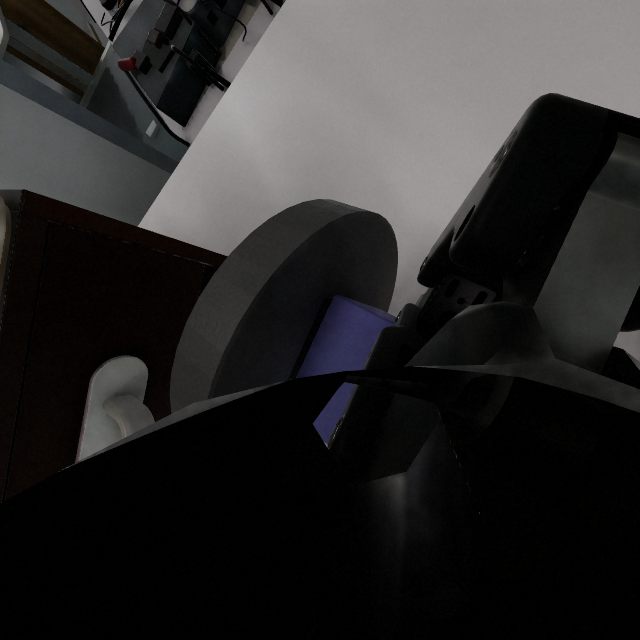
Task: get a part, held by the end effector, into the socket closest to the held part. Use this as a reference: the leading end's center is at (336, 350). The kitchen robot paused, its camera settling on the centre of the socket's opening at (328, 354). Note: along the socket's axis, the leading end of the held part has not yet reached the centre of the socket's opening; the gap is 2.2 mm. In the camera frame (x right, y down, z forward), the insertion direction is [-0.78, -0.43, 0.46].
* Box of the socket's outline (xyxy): [271, 297, 370, 415]
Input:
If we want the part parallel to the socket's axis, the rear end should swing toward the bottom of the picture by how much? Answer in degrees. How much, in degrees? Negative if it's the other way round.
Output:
-1
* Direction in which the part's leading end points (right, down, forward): [-0.76, -0.44, 0.48]
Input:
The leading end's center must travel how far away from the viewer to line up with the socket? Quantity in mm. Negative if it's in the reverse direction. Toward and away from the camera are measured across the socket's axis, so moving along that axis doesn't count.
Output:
-1.5
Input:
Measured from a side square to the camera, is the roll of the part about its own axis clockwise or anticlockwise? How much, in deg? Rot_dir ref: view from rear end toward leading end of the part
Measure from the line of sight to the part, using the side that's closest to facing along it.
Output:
15° anticlockwise
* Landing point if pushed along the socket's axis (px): (333, 349)
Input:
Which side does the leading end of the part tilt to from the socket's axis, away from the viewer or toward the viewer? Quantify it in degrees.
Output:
1° away
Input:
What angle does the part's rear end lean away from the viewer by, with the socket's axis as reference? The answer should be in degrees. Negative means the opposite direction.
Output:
-1
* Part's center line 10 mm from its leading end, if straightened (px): (351, 360)
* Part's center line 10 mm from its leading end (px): (351, 360)
